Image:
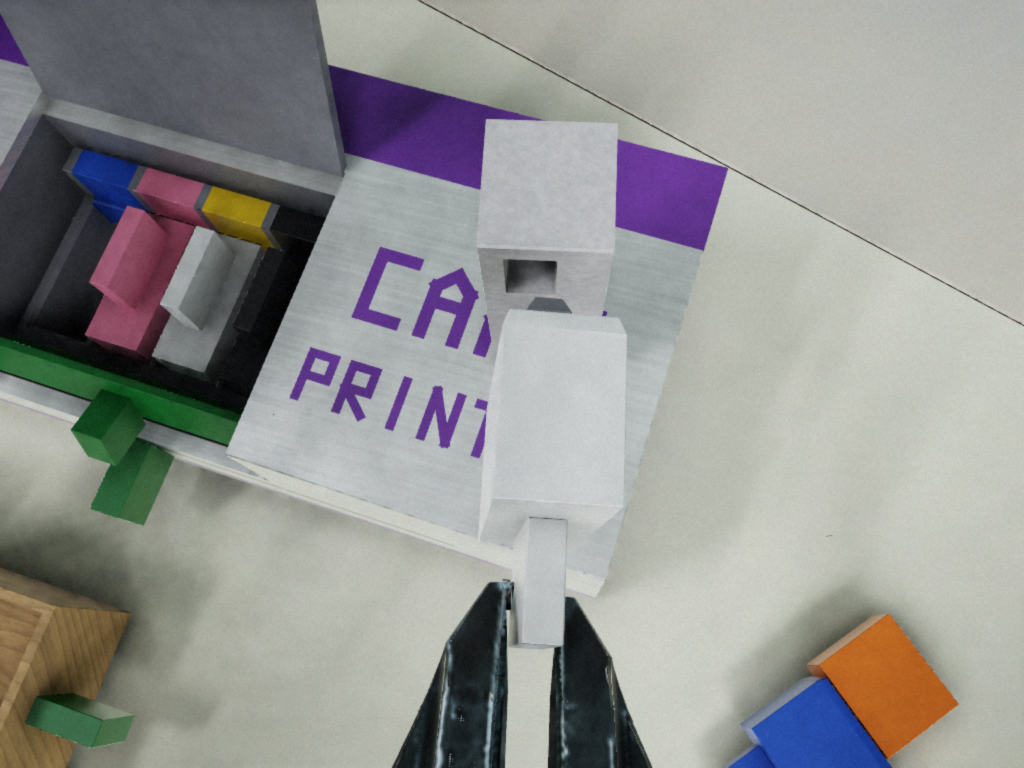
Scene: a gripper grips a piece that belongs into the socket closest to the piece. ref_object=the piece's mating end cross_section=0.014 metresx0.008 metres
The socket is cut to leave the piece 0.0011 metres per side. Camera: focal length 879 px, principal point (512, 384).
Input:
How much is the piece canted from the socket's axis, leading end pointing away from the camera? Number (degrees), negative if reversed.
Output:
+1
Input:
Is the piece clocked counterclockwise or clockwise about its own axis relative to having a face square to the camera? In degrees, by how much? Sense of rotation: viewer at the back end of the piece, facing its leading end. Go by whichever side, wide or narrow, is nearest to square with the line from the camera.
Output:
Clockwise, 6°
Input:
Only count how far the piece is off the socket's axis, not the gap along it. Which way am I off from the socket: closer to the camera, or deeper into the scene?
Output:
Closer to the camera.
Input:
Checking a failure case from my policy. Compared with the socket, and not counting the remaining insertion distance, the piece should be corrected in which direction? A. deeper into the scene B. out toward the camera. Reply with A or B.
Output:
A
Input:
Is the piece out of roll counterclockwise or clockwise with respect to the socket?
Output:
Clockwise
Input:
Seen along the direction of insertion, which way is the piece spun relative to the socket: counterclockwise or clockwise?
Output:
It's spun clockwise.
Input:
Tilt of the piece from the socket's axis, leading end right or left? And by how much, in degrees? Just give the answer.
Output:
0°
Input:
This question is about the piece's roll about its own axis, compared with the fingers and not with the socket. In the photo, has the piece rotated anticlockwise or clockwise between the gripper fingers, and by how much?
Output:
It has rotated 5° clockwise between the fingers.
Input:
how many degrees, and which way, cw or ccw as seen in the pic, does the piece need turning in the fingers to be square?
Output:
5° ccw
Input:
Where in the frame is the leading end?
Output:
(545, 309)
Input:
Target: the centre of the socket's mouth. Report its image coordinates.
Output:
(530, 277)
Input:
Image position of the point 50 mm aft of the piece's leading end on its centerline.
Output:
(532, 590)
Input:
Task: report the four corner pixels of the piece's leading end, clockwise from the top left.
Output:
(531, 293), (567, 296), (558, 323), (524, 320)
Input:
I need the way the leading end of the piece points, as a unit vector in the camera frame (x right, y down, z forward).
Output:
[0.06, -0.95, 0.31]
